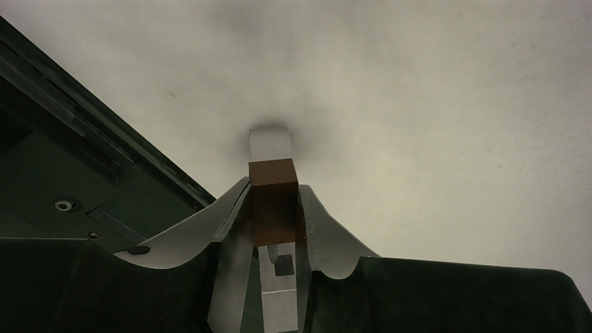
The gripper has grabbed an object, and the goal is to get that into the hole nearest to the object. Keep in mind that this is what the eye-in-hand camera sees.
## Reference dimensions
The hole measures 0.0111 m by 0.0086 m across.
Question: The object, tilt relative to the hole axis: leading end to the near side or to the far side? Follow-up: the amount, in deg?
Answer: 0 deg

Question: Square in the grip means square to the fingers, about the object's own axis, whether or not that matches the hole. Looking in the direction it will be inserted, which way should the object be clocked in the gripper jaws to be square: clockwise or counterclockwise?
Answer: Clockwise

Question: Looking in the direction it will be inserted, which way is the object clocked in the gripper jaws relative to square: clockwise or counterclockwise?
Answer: Counterclockwise

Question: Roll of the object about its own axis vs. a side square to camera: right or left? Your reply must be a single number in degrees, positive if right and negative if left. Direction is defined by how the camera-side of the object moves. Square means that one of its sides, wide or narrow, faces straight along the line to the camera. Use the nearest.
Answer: 8

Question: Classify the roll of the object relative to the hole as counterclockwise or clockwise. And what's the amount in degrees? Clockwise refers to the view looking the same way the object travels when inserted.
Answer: counterclockwise, 3 deg
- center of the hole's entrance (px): (283, 265)
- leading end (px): (272, 260)
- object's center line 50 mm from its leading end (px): (271, 179)
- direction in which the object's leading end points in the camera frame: [-0.03, 0.75, 0.66]
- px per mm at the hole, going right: 2.2
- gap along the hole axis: 3.3 mm
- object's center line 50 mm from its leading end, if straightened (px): (269, 180)
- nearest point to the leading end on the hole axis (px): (283, 260)
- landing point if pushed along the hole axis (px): (272, 264)
